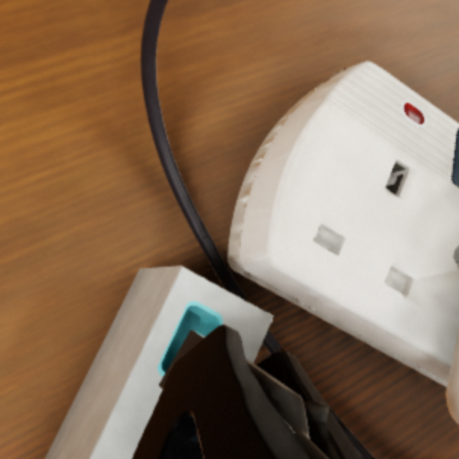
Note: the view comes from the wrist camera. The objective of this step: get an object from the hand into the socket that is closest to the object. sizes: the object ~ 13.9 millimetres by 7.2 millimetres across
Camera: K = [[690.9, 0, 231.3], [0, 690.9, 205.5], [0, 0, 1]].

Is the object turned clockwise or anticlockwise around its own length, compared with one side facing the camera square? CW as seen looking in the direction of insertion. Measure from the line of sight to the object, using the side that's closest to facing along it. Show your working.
Across its leading end, its midline runs from (167, 390) to (200, 333)
Square to the camera, that would run from (163, 387) to (204, 337)
So it's rolled about 11° anticlockwise
Answer: Anticlockwise
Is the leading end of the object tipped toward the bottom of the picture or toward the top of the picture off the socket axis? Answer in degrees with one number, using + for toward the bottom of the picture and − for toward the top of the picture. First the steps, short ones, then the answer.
Leading end at (184, 361)
10 mm back along its center line: (204, 379)
If it were straight, that would be at (203, 367)
The difference has a component of 11.6 px toward the bottom of the picture
At about 5.89 px/mm, that's 11.6 / 5.89 = 2.0 mm
Its rear end leans asin(2.0 / 10) = 12° that way, so its leading end points toward the top of the picture
Answer: -12
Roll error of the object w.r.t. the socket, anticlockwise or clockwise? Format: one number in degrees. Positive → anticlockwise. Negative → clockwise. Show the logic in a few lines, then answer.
Across its leading end, its midline runs from (167, 390) to (200, 333)
Matched to the socket, that would run from (168, 390) to (199, 333)
So it's rolled about 2° clockwise
Answer: -2
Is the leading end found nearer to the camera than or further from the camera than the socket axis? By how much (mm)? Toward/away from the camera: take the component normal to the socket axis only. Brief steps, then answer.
Leading end at (184, 361), socket at (191, 344)
Gap along the axis ≈ 11.5 mm
Pushed straight in, it lands at (164, 356)
Its miss has a component of 22.5 px nearer to the camera
Scale that way ≈ 4.59 px/mm
Offset = 22.5 / 4.59 = 4.9 mm
Answer: Nearer, 4.9 mm
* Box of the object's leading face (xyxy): [158, 328, 209, 395]
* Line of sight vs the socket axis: 21°
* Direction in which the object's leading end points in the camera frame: [-0.43, -0.11, 0.90]
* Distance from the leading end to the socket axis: 6.1 mm
